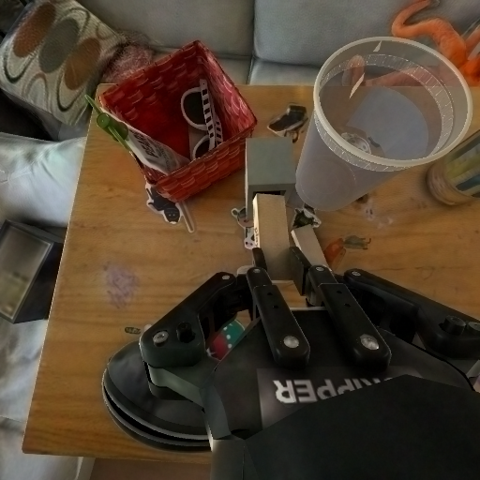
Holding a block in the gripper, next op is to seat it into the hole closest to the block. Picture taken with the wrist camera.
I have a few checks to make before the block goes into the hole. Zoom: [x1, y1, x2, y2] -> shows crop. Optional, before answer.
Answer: [180, 140, 350, 310]
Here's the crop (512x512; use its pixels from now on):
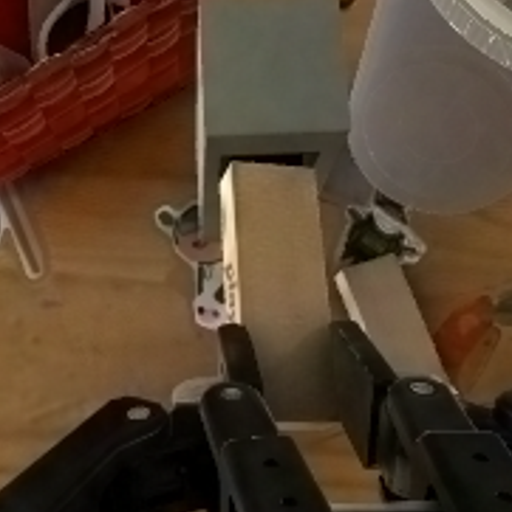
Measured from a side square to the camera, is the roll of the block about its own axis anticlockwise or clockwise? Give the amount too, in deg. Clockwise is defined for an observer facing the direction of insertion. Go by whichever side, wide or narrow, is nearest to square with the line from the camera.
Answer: 20° clockwise
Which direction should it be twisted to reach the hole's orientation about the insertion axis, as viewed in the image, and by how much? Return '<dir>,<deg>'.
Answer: counterclockwise,12
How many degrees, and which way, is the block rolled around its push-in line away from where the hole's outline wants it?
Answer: 12° clockwise.
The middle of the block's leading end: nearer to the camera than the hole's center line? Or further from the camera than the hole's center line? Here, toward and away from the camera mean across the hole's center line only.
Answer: nearer
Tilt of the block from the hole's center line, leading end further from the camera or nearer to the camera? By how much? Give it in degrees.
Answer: 8° further
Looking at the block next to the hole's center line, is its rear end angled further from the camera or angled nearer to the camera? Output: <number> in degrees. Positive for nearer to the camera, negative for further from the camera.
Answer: 8
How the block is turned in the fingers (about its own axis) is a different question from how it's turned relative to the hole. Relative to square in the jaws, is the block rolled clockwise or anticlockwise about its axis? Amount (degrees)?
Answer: 10° clockwise
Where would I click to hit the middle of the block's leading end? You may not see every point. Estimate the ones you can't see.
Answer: [266, 176]
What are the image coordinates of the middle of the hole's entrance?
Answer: [267, 165]
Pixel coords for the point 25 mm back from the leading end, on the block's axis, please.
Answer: [272, 252]
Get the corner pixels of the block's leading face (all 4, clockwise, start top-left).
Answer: [231, 159], [314, 167], [298, 190], [219, 184]
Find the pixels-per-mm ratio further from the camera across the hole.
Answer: 1.3
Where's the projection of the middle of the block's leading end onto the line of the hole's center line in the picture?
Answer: [269, 194]
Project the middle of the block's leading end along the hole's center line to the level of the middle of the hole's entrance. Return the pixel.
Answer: [263, 144]
